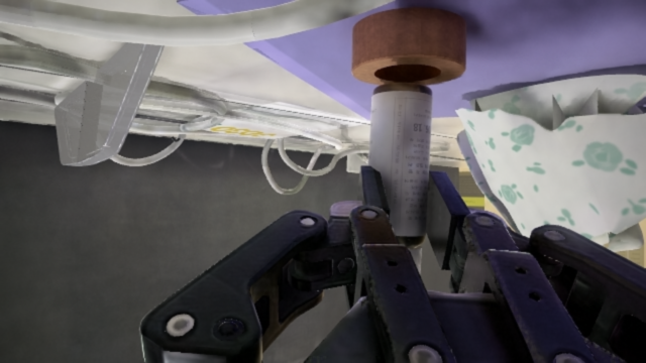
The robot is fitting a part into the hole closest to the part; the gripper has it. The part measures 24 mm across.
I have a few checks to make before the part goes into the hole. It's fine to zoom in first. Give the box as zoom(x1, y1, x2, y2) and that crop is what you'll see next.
zoom(260, 0, 510, 250)
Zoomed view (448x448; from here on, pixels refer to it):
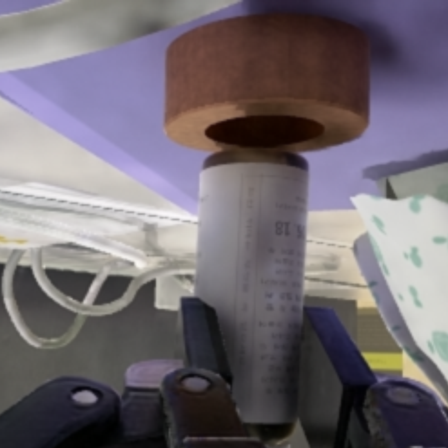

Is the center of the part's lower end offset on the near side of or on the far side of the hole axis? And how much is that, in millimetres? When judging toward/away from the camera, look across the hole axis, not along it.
6.5 mm to the far side

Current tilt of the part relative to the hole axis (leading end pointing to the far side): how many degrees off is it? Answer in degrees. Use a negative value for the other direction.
0

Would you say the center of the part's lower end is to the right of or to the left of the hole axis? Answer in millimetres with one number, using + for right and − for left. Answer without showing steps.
-1.7

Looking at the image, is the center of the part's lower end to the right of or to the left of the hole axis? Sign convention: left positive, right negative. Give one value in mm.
1.7

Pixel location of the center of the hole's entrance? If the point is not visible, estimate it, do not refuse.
(263, 131)

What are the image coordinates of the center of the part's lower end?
(255, 158)

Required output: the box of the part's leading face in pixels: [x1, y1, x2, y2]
[202, 145, 308, 170]

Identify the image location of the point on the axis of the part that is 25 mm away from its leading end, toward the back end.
(249, 269)

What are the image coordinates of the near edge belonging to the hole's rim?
(264, 114)

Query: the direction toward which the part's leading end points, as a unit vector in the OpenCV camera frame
[0.05, -1.00, 0.01]

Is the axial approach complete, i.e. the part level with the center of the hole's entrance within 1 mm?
No

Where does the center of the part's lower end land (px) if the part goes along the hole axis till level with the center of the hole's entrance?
(255, 139)
